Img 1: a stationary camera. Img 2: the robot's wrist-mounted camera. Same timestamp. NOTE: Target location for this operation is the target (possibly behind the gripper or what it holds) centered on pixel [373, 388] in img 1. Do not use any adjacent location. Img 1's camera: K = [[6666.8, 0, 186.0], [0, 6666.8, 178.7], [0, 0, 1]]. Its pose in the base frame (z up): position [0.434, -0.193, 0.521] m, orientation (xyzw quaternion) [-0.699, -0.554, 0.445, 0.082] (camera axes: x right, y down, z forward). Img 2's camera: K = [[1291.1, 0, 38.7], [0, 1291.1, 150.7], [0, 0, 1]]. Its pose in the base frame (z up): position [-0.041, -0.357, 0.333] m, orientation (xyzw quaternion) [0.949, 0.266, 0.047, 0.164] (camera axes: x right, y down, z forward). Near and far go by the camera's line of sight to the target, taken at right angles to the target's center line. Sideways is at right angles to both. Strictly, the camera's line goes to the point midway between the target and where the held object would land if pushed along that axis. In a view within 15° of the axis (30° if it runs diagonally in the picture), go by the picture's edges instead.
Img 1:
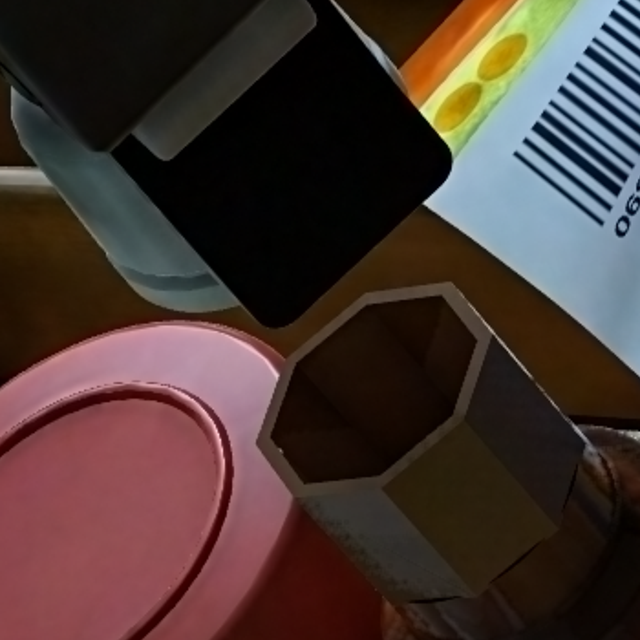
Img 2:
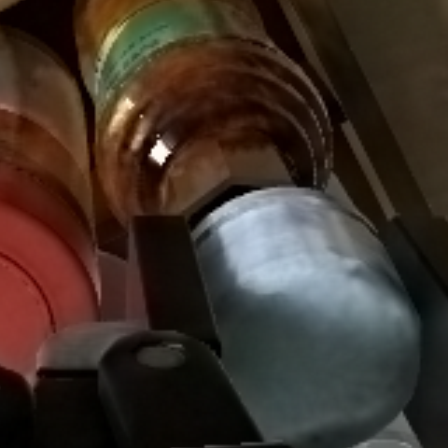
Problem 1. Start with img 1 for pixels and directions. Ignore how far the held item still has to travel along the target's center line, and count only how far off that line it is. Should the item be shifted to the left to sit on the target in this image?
Yes
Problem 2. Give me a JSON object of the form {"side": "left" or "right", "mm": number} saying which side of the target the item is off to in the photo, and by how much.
{"side": "right", "mm": 4.9}
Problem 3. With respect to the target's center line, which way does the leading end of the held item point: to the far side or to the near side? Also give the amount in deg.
0 degrees
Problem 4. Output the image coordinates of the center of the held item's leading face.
x=264, y=177
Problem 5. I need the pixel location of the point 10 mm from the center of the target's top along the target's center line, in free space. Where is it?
x=314, y=321
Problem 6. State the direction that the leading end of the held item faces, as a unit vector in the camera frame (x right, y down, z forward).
[0.52, 0.62, 0.59]
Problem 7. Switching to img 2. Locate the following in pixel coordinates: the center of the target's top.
x=249, y=247
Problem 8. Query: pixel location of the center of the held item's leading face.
x=280, y=289
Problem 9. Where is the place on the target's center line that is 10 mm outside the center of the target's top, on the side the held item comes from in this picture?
x=260, y=275
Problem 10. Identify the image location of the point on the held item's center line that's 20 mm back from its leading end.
x=309, y=362
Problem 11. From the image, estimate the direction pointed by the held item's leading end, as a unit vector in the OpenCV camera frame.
[0.00, -0.33, 0.95]
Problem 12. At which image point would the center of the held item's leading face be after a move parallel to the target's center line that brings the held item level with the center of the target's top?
x=250, y=217
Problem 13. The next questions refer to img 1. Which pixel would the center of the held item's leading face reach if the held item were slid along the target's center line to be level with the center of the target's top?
x=412, y=349
